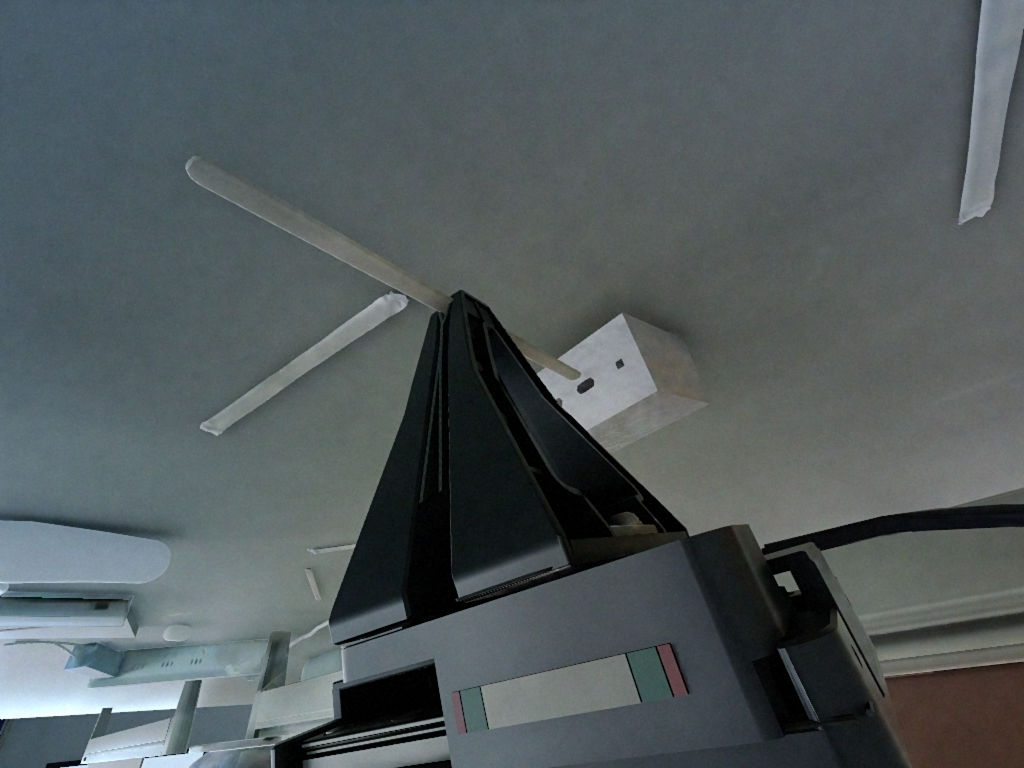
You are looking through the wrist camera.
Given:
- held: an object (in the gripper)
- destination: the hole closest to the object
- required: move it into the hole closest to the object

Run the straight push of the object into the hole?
Not yet. Tilt the object's back end 8 deg down in the image and 8 deg farther from the camera, pivoting on its leading end. Shift the object 0.003 m down in the image and 0.002 m closer to the camera. Then slide it straight in.
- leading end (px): (577, 377)
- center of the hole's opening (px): (585, 385)
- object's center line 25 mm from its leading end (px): (546, 360)
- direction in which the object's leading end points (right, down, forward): [0.56, 0.24, 0.79]
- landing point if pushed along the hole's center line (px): (583, 378)
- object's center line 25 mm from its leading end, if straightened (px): (536, 368)
